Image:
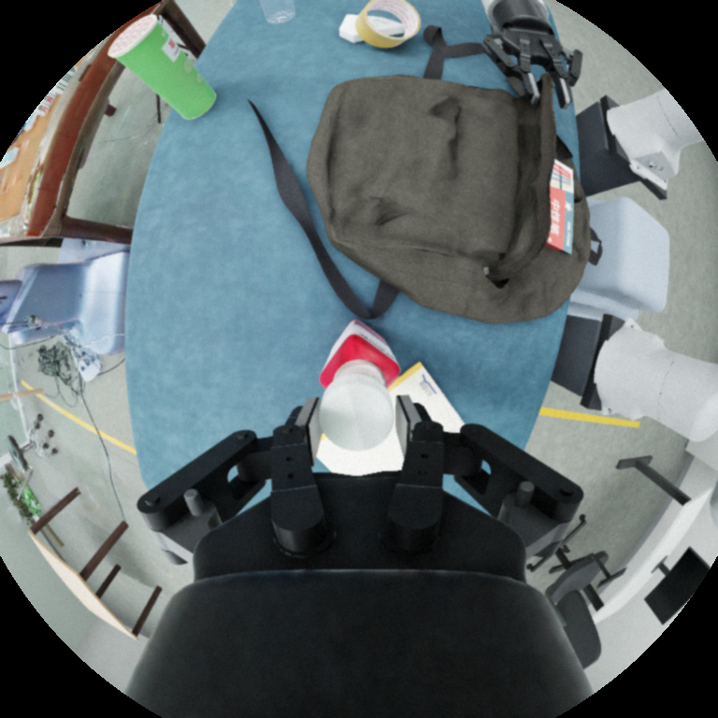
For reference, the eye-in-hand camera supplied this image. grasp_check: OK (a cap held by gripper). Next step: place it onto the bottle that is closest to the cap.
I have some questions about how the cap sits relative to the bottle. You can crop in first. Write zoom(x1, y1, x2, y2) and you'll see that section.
zoom(310, 360, 430, 480)
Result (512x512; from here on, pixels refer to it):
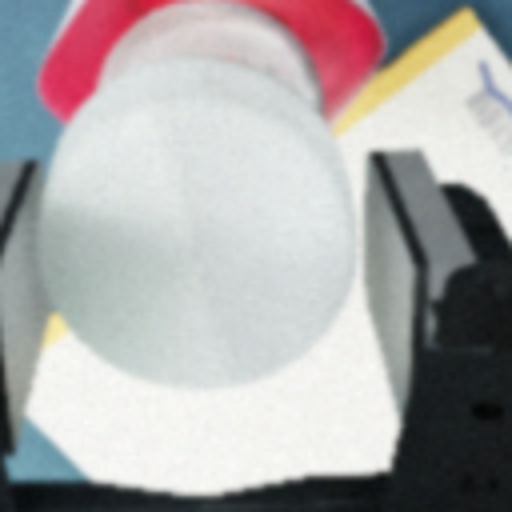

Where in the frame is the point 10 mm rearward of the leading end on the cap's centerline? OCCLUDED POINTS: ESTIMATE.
(199, 227)

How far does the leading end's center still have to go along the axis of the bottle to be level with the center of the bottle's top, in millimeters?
30.6 mm

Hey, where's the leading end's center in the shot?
(199, 198)

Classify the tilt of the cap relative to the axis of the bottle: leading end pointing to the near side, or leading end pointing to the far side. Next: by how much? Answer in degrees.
0 degrees

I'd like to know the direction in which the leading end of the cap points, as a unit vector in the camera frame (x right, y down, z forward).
[0.00, -0.23, 0.97]

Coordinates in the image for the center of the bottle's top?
(211, 150)

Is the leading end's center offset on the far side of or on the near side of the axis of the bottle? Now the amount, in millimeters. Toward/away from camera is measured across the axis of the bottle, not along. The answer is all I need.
4.7 mm to the near side

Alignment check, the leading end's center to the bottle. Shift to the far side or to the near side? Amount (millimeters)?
4.7 mm to the far side

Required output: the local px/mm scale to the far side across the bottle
5.8

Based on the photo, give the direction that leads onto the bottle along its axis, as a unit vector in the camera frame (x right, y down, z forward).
[-0.01, -0.23, 0.97]

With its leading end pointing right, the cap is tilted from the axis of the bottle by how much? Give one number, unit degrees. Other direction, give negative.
+1
